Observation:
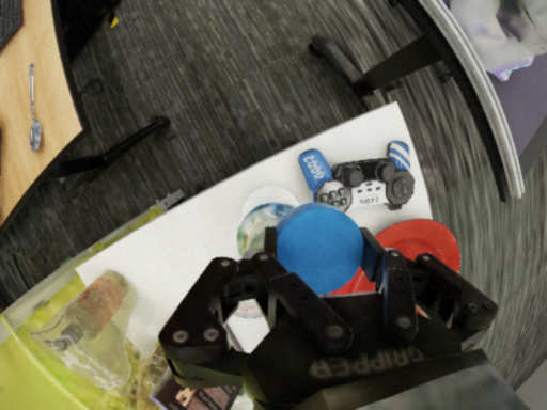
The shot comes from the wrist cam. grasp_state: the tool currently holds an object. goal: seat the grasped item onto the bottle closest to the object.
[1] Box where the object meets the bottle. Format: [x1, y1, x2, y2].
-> [230, 120, 430, 320]
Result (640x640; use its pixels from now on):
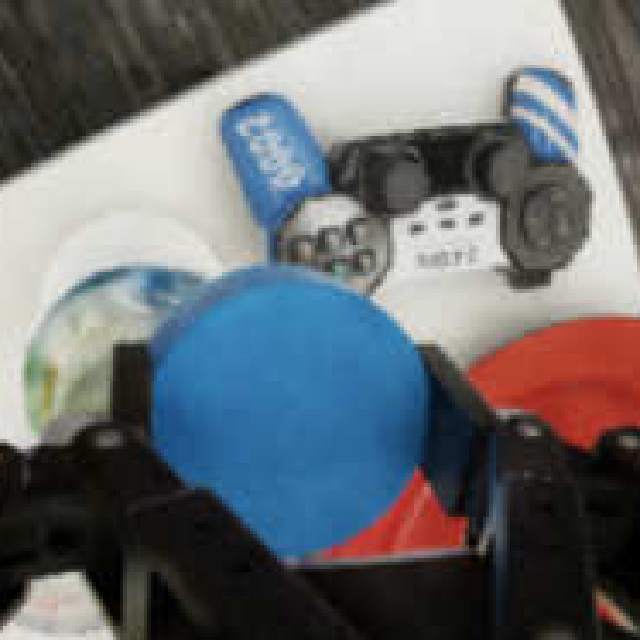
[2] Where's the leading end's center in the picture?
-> (270, 395)
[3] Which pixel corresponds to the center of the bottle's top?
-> (155, 438)
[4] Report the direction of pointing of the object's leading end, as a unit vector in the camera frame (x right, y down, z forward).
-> [-0.03, -0.16, 0.99]
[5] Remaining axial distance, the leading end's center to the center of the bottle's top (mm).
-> 15 mm
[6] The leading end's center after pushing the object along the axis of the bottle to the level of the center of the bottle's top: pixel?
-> (258, 372)
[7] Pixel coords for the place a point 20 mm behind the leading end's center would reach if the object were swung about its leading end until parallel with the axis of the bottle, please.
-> (291, 433)
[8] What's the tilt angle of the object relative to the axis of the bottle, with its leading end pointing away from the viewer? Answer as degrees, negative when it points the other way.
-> 5
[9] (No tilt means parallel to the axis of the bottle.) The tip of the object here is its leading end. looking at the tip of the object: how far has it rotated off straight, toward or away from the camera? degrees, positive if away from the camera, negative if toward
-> +5°
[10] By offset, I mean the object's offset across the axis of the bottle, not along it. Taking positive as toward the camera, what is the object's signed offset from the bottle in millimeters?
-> +8 mm
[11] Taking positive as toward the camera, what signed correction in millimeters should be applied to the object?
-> -8 mm
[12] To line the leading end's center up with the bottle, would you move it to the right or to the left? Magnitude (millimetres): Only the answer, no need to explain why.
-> Left, 29 mm
